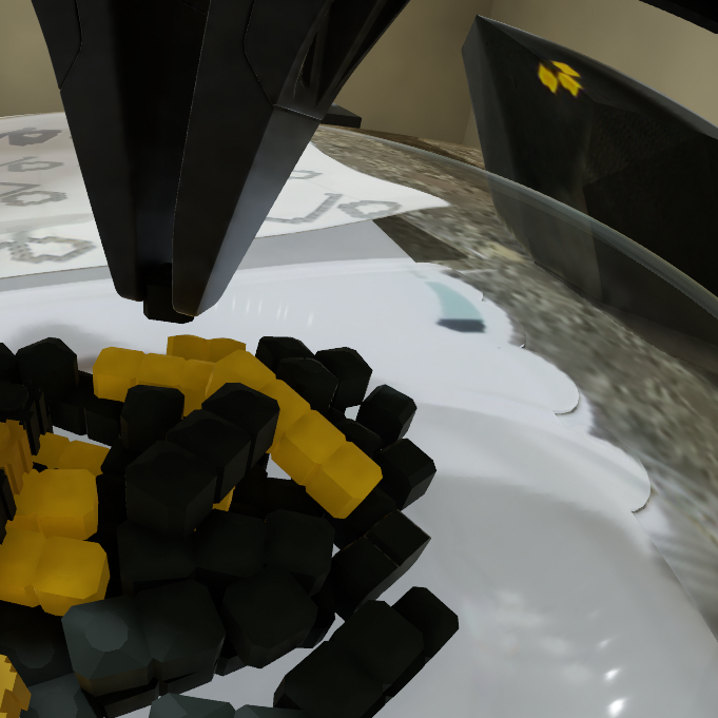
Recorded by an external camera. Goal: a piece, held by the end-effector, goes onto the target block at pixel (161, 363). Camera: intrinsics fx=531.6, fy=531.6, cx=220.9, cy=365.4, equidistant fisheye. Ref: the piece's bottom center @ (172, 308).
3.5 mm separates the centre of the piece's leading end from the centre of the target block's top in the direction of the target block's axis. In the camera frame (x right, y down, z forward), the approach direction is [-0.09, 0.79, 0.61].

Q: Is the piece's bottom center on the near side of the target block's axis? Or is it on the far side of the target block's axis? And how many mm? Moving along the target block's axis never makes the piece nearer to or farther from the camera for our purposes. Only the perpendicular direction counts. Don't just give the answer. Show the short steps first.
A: Bottom at (172, 308), target block at (161, 363)
Gap along the axis ≈ 3.5 mm
Pushed straight on, it lands at (171, 325)
Its miss has a component of 38.0 px to the far side
Scale that way ≈ 3.54 px/mm
Offset = 38.0 / 3.54 = 10.7 mm
Answer: Far side, 10.7 mm

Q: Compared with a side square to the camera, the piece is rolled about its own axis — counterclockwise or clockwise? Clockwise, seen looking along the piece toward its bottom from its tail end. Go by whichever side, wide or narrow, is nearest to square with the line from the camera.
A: Clockwise

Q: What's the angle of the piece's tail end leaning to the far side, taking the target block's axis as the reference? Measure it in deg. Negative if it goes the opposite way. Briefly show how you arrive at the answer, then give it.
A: Bottom at (172, 308)
10 mm back along its center line: (172, 255)
If it were straight, that would be at (175, 255)
The difference has a component of 0.2 px to the far side
At about 2.74 px/mm, that's 0.2 / 2.74 = 0.1 mm
Its tail end leans asin(0.1 / 10) = 1° that way, so its bottom points to the near side
Answer: 1

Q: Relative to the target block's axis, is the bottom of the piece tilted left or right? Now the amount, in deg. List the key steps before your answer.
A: Bottom at (172, 308)
10 mm back along its center line: (172, 255)
If it were straight, that would be at (175, 255)
The difference has a component of 3.0 px left
At about 6.3 px/mm, that's 3.0 / 6.3 = 0.5 mm
Its tail end leans asin(0.5 / 10) = 3° that way, so its bottom points right
Answer: Right, 3°
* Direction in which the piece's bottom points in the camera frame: [-0.04, 0.79, 0.61]
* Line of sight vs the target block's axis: 52°
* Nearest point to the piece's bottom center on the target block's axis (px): (161, 345)
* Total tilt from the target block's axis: 3°
